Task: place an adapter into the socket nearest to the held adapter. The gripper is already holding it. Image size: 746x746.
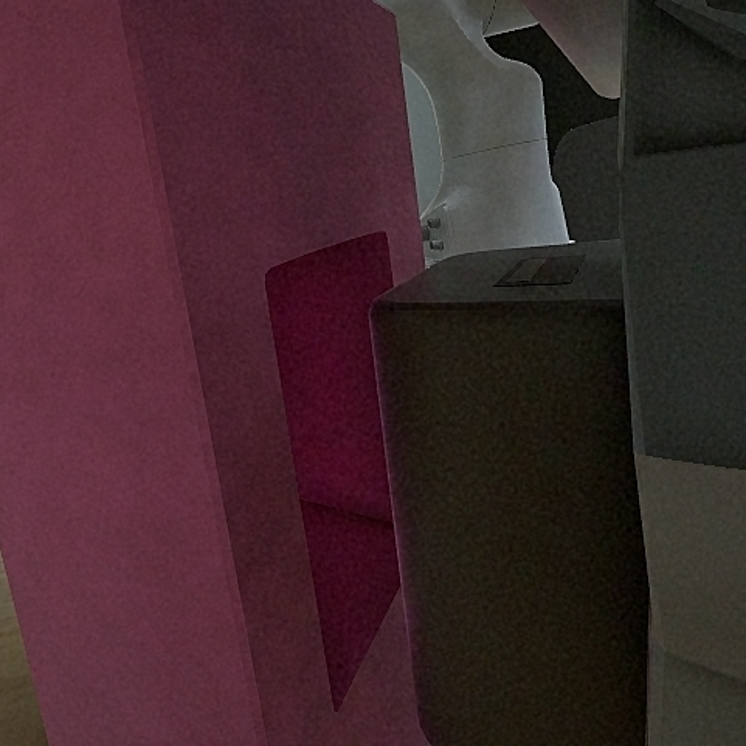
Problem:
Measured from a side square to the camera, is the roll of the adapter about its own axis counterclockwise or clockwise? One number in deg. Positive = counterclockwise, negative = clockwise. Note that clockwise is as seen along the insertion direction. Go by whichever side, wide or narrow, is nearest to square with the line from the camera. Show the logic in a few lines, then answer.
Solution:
Across its leading end, its midline runs from x=406, y=274 to x=445, y=636
Square to the camera, that would run from x=439, y=281 to x=412, y=686
So it's rolled about 30° counterclockwise
So: +30

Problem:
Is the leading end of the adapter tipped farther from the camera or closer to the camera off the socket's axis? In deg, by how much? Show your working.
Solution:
If it were straight, the adapter would be seen about 75° from end-on
It's seen about 74° from end-on
Its rear end leans 75 - 74 = 1° closer to the camera, so its leading end points farther from the camera
So: 1° farther

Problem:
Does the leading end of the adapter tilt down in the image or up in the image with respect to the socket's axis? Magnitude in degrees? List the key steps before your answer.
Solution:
Leading end at x=427, y=465
10 mm back along its center line: x=539, y=487
If it were straight, that would be at x=540, y=484
The difference has a component of 3.2 px down in the image
At about 10.92 px/mm, that's 3.2 / 10.92 = 0.3 mm
Its rear end leans asin(0.3 / 10) = 2° that way, so its leading end points up in the image
So: 2° up
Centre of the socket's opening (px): x=364, y=435
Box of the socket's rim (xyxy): [262, 227, 425, 717]
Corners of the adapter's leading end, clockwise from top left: x=354, y=303, x=442, y=254, x=473, y=567, x=407, y=730
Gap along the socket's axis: 6.9 mm
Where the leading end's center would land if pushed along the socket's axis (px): x=364, y=455
